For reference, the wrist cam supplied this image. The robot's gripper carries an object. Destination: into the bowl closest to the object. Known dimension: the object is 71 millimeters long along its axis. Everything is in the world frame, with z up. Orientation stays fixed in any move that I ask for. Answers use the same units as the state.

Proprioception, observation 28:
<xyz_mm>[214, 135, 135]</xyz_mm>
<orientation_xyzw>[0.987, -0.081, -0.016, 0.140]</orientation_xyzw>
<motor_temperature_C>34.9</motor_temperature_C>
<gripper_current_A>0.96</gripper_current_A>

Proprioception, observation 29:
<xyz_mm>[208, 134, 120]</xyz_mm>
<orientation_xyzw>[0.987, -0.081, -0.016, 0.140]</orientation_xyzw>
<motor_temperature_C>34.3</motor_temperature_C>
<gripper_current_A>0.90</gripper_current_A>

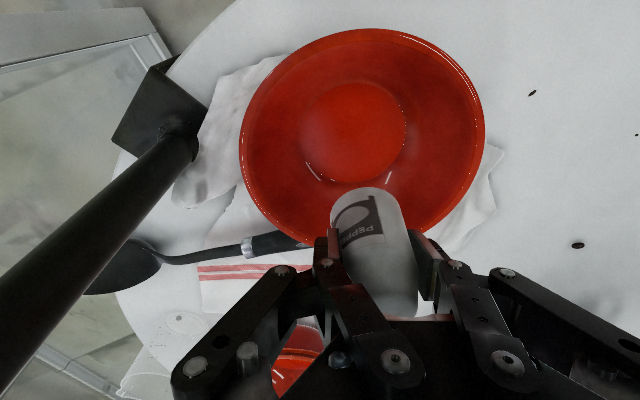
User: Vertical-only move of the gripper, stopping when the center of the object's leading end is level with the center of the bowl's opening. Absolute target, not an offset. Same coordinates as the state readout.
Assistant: [208, 134, 90]

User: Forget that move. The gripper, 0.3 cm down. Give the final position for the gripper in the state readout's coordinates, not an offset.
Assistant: [208, 134, 117]
